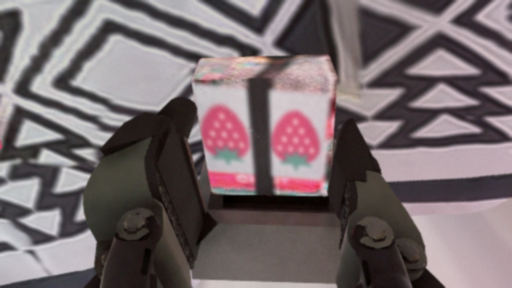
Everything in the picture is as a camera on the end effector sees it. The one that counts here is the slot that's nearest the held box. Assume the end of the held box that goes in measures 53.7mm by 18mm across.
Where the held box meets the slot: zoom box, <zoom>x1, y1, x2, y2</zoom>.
<zoom>170, 0, 430, 260</zoom>
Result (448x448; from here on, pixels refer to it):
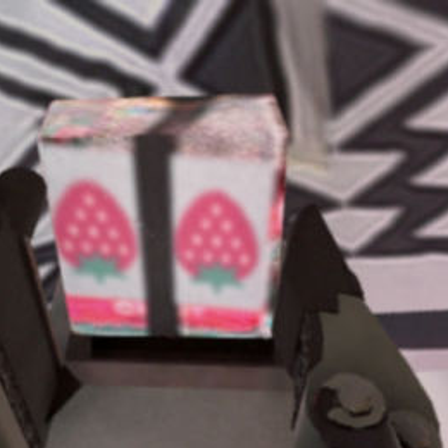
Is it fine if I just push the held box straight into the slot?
No. Swing the held box's tail end 8.3° further from the camera, pivoting on its leading end. Shift the held box 4.2 mm to the right and 1.6 mm nearer to the camera. Then push it straight in.
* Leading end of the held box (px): (172, 313)
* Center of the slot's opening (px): (186, 337)
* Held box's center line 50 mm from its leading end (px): (179, 149)
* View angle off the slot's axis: 51.5°
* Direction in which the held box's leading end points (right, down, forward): [-0.01, 0.79, 0.62]
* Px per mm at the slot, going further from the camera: 2.3
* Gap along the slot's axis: 6.7 mm
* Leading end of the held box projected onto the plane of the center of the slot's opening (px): (171, 332)
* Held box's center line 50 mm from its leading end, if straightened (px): (182, 137)
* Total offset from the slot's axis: 4.5 mm
